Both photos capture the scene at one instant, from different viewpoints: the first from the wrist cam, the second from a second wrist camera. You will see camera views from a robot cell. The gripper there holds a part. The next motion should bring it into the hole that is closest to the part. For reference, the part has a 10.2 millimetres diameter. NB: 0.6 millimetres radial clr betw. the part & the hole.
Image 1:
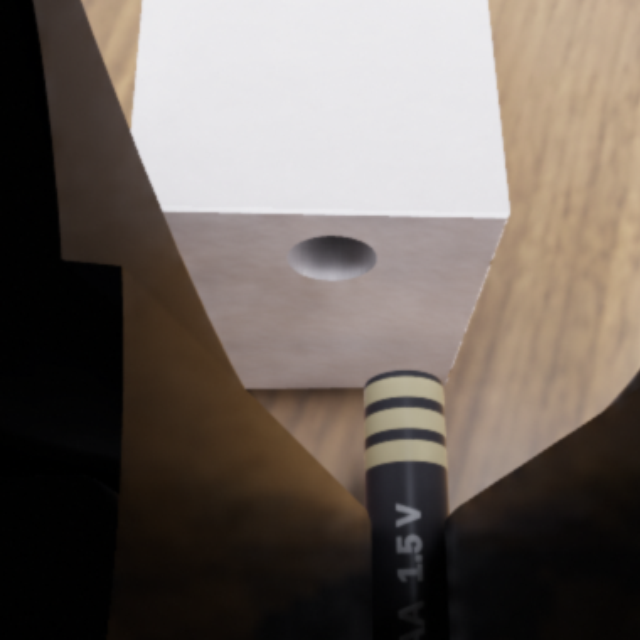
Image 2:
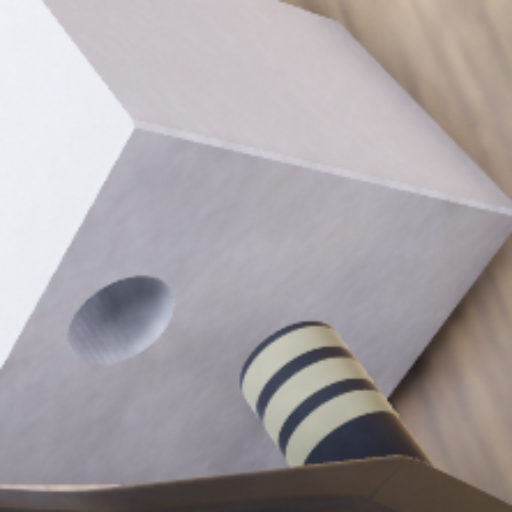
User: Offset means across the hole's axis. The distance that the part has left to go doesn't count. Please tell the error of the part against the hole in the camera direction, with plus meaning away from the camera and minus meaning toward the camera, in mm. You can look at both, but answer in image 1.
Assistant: +6 mm
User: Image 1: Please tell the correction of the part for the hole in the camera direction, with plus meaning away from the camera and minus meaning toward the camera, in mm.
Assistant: -6 mm
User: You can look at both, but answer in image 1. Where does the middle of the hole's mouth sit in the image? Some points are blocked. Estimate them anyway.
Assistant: [332, 259]
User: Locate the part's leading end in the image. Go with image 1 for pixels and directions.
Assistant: [403, 377]
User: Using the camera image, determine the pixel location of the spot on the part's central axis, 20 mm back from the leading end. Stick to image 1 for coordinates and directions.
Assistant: [408, 530]
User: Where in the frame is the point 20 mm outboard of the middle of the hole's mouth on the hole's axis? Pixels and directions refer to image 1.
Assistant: [334, 406]
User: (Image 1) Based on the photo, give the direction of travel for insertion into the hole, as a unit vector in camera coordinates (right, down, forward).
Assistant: [-0.06, -0.93, 0.37]
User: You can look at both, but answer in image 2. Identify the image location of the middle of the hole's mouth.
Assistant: [121, 321]
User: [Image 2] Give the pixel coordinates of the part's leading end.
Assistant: [282, 352]
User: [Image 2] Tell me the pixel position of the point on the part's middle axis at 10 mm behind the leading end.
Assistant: [336, 430]
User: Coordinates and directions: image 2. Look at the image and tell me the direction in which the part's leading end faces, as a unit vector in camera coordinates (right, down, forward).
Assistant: [-0.47, -0.70, 0.54]
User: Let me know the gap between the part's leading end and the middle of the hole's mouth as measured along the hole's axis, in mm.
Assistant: 14
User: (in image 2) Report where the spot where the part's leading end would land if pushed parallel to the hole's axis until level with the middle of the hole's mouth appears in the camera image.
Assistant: [210, 256]
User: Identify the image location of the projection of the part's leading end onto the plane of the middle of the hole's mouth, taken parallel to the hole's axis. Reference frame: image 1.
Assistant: [398, 281]
